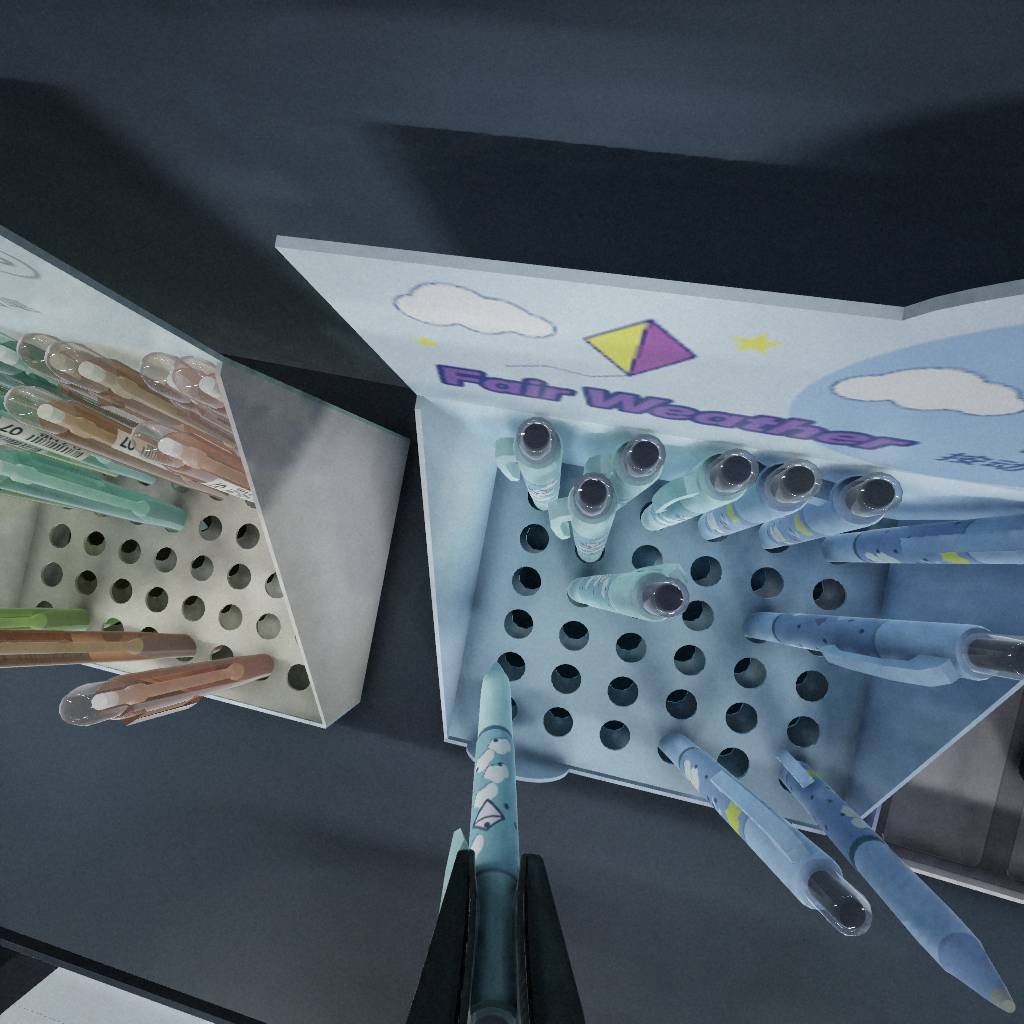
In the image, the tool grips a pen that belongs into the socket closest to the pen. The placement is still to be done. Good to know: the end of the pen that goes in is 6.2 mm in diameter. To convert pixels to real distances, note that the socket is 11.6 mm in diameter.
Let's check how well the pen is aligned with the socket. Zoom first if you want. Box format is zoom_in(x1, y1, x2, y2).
zoom_in(450, 610, 560, 720)
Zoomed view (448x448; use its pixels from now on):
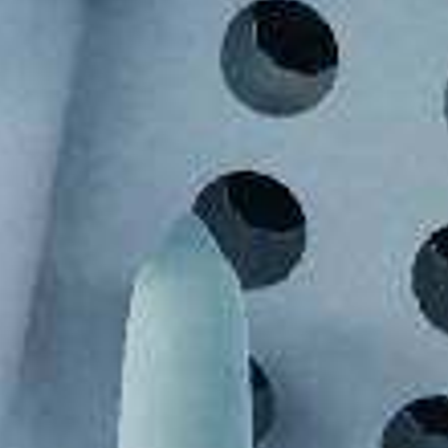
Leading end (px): x=188, y=223
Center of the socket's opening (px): x=247, y=230
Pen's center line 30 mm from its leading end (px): x=185, y=390
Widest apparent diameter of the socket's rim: 123 px
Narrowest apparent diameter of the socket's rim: 117 px
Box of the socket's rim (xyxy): [188, 170, 306, 290]
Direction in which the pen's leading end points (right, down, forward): [-0.02, -0.19, 0.98]
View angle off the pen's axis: 25°
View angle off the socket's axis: 17°
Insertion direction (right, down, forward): [0.16, 0.02, 0.99]
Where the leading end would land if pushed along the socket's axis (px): x=209, y=196
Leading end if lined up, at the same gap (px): x=228, y=259
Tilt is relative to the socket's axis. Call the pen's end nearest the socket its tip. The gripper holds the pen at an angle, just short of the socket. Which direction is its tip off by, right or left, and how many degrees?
Left, 10 degrees
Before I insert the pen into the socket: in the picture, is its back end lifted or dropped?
Dropped
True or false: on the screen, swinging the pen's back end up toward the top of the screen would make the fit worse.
False
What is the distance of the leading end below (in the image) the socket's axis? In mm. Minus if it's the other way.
-3.2
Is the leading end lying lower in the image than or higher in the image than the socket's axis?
Higher
